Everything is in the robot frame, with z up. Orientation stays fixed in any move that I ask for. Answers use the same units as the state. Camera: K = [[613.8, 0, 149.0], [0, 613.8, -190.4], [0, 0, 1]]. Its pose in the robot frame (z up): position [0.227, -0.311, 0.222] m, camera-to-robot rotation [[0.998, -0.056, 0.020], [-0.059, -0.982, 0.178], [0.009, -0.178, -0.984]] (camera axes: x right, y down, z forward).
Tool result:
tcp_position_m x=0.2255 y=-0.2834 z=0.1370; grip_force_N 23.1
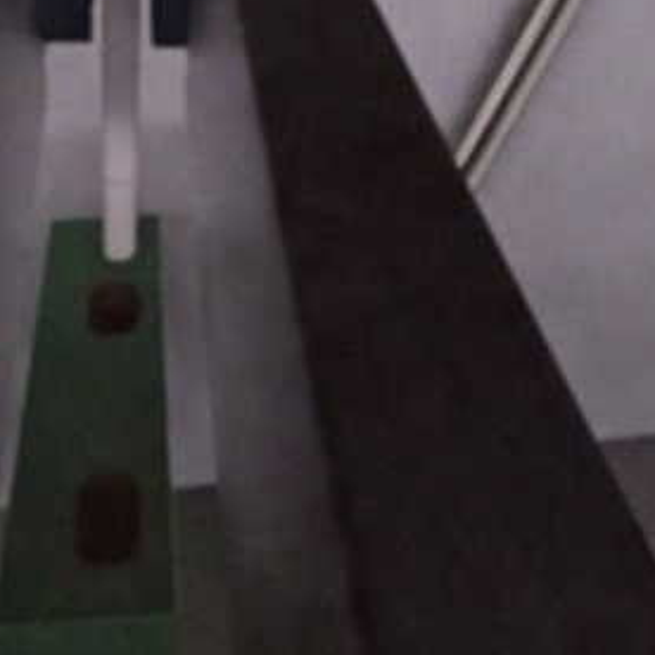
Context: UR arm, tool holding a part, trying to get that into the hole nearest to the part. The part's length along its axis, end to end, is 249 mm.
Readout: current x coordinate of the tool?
0.2255 m
